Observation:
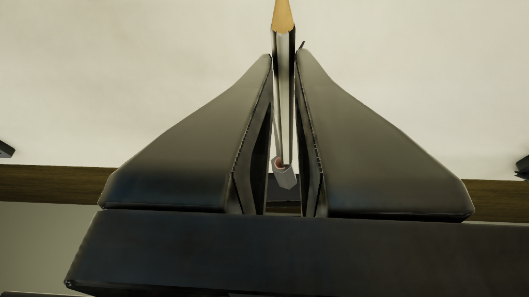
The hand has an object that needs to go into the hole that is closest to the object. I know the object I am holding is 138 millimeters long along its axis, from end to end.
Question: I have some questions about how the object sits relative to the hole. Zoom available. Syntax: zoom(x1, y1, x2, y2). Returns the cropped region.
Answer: zoom(230, 100, 330, 200)
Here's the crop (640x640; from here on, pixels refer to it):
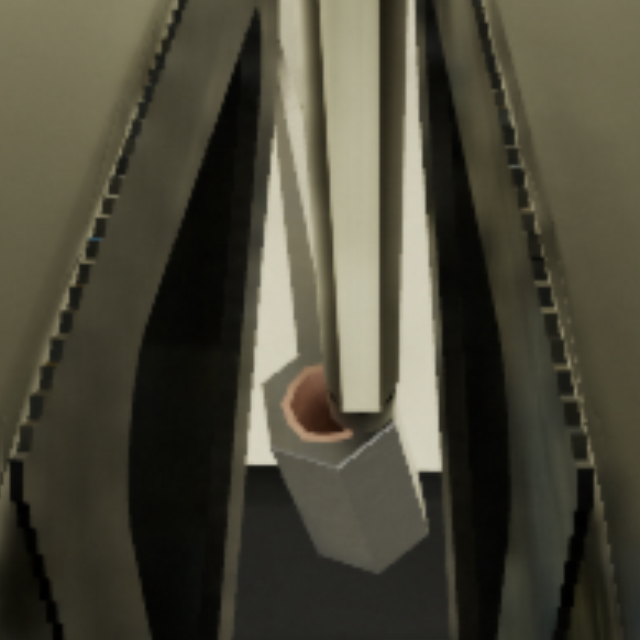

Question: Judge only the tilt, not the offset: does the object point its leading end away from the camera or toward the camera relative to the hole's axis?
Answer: away

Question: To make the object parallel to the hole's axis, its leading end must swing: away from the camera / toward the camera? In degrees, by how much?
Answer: toward, 8 degrees

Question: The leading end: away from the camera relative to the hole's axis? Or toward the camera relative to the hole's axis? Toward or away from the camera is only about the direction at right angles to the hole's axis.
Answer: toward

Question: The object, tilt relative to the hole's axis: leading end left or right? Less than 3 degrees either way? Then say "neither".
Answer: left

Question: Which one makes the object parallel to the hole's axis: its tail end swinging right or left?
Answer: left
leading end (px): (362, 404)
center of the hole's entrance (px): (326, 402)
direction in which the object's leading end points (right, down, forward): [0.08, 0.40, 0.91]
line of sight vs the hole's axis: 28 degrees
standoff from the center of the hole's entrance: 2.1 mm
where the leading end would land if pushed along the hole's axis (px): (364, 412)
